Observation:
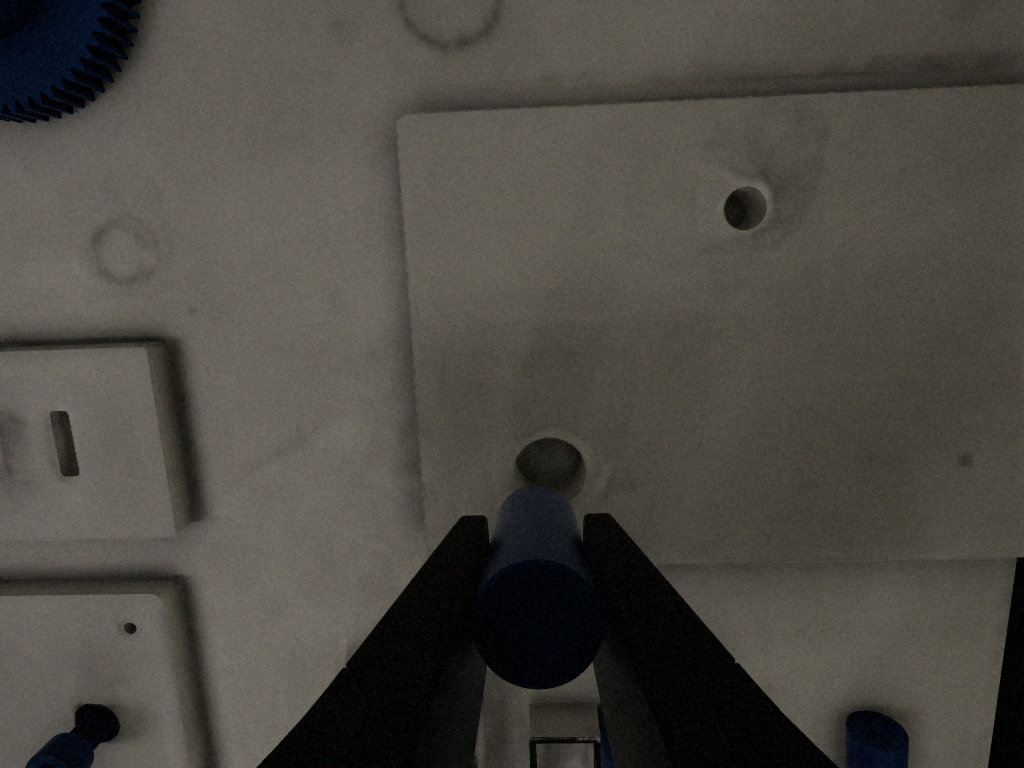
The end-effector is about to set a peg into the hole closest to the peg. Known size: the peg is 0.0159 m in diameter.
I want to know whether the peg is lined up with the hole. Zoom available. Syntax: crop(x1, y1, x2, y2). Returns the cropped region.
crop(370, 328, 810, 768)
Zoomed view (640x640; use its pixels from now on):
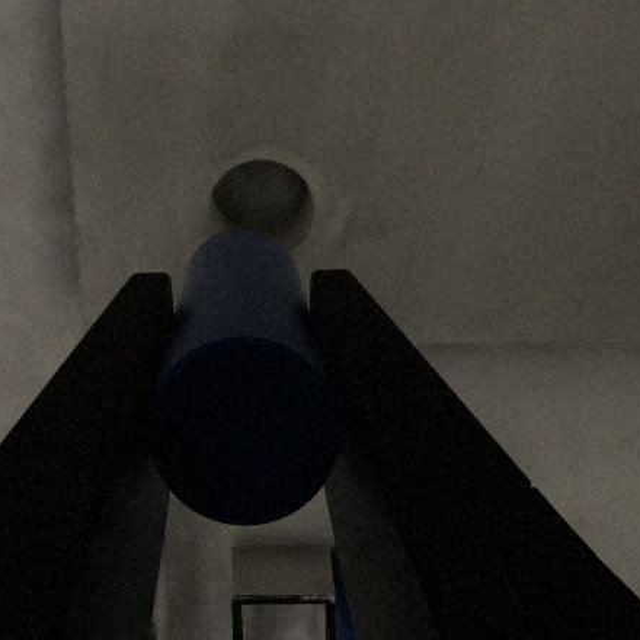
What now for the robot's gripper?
Tilt the peg's back end 11 deg away from the camera, pivoting on its leading end. Move the peg 0.3 cm right and 0.2 cm towards the camera. Then guide it straight in.
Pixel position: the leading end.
[242, 286]
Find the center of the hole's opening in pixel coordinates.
[261, 210]
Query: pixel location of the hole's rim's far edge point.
[263, 260]
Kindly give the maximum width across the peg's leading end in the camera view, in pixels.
117
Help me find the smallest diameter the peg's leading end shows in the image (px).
115
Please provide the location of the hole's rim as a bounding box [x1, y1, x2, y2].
[208, 160, 314, 259]
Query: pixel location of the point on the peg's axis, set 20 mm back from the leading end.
[242, 329]
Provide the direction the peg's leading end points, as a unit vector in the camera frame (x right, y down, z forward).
[0.04, -0.02, 1.00]
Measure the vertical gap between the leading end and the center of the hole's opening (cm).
2.5
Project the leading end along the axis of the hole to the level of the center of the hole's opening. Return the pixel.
[241, 220]
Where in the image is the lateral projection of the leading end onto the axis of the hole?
[265, 274]
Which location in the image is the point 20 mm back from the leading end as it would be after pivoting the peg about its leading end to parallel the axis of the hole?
[242, 360]
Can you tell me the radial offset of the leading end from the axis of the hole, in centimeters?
0.4
